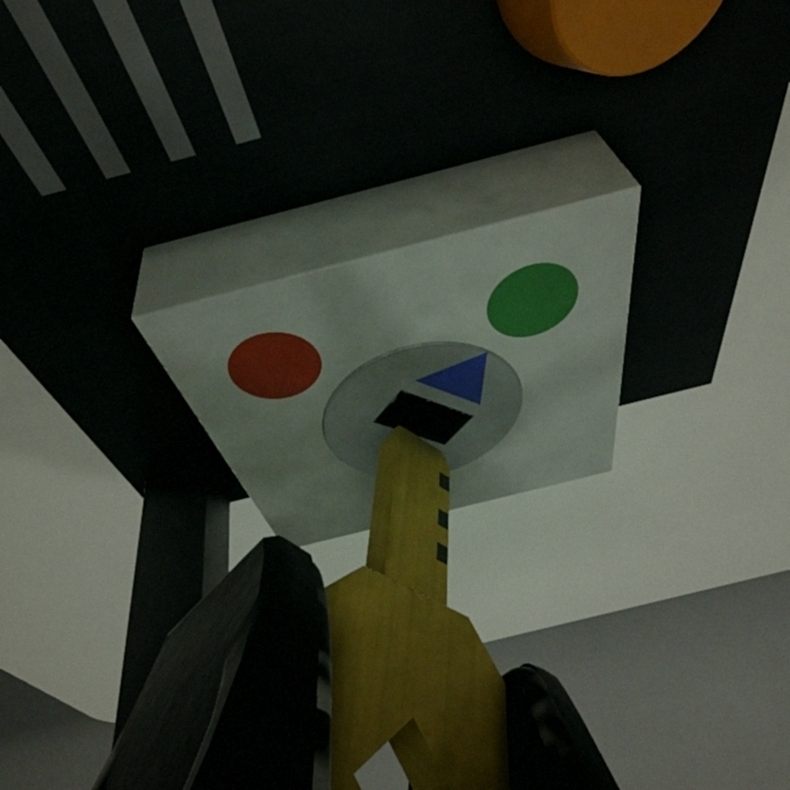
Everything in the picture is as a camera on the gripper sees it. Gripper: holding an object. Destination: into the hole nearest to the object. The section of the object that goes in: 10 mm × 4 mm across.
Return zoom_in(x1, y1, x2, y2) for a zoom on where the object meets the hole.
zoom_in(180, 270, 590, 680)
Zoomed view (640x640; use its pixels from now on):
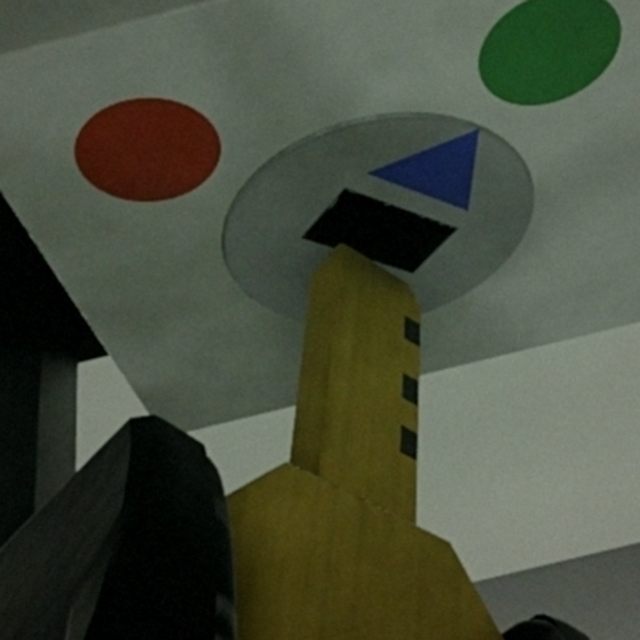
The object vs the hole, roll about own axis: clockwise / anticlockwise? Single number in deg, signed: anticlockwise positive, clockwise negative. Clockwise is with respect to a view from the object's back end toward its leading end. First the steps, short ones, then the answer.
Across its leading end, its midline runs from (330, 243) to (404, 289)
Matched to the hole, that would run from (327, 246) to (408, 287)
So it's rolled about 6° clockwise
Final answer: -6
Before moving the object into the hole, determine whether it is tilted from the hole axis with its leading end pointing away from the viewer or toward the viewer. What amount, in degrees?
Away, 4 degrees
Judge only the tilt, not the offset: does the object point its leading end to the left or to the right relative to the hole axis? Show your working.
Leading end at (368, 267)
30 mm back along its center line: (346, 592)
If it were straight, that would be at (444, 592)
The difference has a component of 94.7 px to the left
At about 14.16 px/mm, that's 94.7 / 14.16 = 6.7 mm
Its back end leans asin(6.7 / 30) = 13° that way, so its leading end points to the right
Final answer: Right
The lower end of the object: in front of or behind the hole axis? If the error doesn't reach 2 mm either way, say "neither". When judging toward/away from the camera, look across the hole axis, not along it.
neither
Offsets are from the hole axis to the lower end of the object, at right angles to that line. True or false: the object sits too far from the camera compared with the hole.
False
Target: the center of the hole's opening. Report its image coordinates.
(380, 232)
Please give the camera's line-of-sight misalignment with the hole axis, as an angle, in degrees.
50 degrees
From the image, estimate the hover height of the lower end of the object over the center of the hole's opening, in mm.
4.4 mm
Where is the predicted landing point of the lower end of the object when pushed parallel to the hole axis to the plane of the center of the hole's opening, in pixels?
(360, 231)
